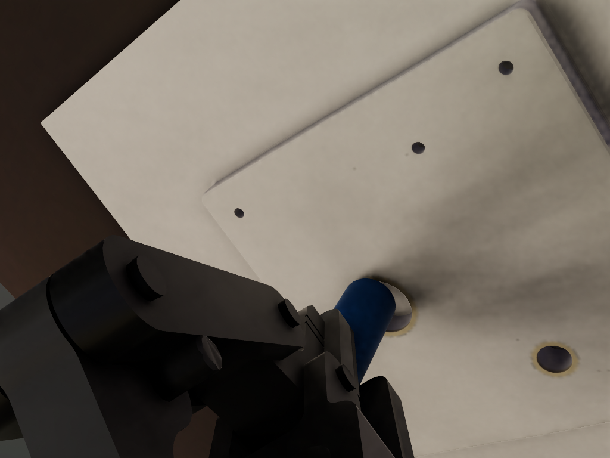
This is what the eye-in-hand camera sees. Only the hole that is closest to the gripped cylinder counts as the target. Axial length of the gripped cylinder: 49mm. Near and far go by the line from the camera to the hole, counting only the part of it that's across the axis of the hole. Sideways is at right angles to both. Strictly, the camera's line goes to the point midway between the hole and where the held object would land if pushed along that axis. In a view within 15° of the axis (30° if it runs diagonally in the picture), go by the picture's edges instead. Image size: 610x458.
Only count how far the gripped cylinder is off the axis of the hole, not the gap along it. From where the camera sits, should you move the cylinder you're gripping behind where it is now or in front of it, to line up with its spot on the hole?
Behind

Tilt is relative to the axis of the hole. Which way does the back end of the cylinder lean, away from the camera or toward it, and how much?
Toward the camera, 7 degrees.

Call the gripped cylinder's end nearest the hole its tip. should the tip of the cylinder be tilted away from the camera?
no

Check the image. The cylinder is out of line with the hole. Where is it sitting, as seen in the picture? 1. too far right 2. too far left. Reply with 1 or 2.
2
